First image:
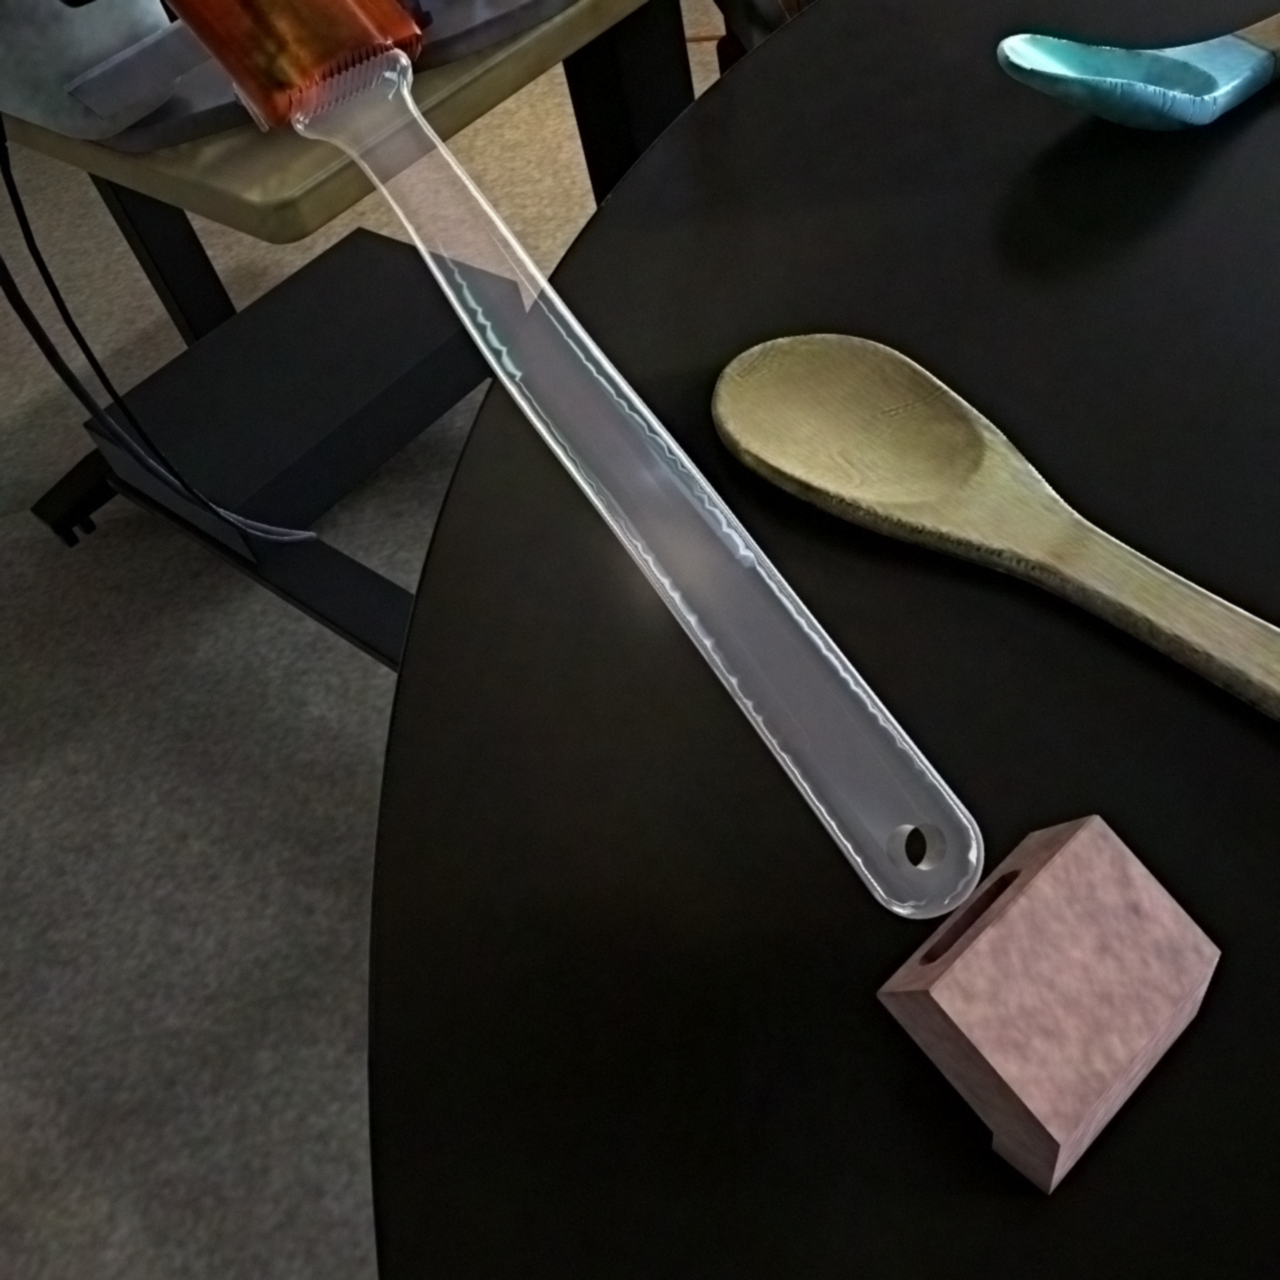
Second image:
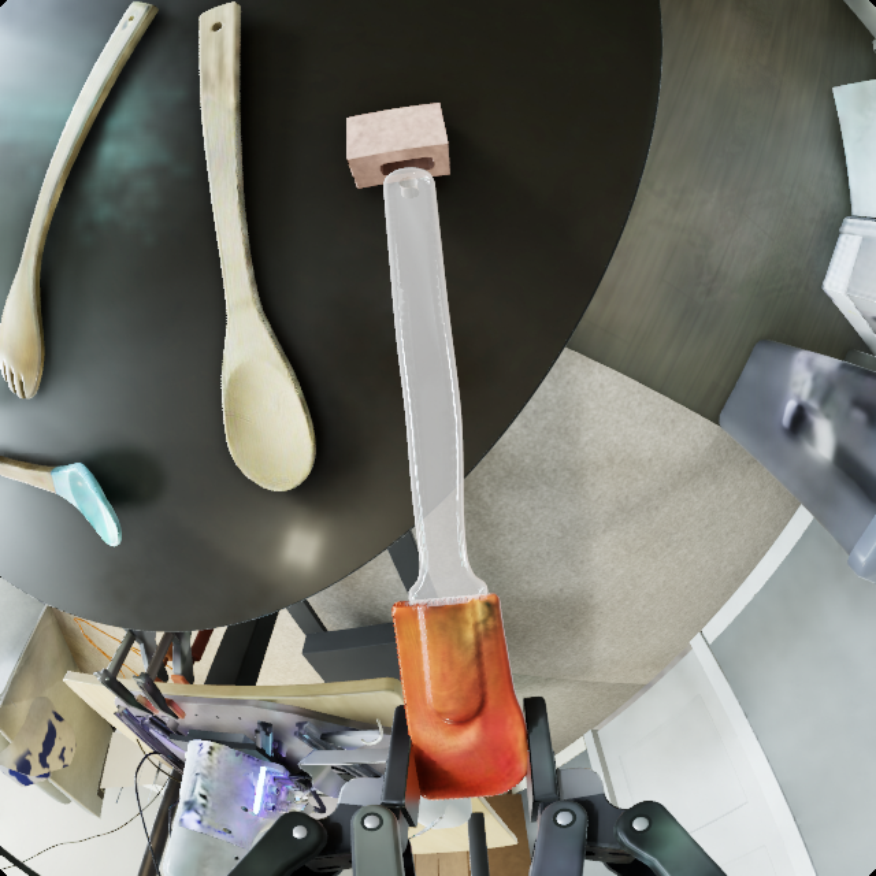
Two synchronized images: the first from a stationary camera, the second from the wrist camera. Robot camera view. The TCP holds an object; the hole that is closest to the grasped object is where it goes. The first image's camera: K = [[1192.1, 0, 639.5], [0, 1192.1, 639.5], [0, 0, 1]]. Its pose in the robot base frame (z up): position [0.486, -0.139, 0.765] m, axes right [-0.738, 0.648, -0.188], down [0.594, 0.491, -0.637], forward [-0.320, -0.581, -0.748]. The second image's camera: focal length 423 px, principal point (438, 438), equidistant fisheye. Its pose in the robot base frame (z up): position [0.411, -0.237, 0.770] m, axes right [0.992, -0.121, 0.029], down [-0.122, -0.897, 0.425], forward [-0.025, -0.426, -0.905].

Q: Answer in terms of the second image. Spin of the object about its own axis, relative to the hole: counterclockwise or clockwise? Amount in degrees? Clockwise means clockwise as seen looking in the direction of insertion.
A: 3° clockwise
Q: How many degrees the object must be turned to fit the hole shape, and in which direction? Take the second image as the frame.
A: 3° counterclockwise
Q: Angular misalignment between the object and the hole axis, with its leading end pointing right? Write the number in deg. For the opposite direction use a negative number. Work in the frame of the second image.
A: 0
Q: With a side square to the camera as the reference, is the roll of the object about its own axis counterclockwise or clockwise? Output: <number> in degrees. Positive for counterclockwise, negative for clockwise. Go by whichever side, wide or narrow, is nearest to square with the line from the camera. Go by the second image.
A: 0
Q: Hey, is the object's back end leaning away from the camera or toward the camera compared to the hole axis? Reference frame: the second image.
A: Toward
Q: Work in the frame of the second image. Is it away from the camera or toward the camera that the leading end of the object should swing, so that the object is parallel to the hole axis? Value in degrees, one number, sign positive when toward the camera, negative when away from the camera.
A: 9
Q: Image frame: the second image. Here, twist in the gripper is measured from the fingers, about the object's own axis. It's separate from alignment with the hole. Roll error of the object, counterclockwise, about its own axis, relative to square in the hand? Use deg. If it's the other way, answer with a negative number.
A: -5
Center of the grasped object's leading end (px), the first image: (959, 902)
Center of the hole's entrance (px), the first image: (969, 916)
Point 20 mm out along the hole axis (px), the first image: (890, 825)
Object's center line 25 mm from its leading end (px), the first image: (869, 786)
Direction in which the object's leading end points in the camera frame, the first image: [0.61, 0.79, 0.04]
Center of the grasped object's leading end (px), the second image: (407, 171)
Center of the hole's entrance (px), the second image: (407, 166)
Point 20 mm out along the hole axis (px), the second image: (411, 199)
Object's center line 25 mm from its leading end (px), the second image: (411, 207)
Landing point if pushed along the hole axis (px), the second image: (407, 166)
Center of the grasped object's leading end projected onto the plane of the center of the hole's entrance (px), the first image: (970, 916)
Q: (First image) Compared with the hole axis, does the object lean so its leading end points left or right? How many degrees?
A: 3° left
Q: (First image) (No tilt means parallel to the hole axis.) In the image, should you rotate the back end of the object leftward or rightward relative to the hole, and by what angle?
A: Leftward, 3°
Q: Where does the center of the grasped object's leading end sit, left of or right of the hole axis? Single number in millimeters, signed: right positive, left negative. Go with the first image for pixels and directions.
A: 0.2
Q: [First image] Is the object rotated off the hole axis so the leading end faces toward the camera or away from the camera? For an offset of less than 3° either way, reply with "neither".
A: Away
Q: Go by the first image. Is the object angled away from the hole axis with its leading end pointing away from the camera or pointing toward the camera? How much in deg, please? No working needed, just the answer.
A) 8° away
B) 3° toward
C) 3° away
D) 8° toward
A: A
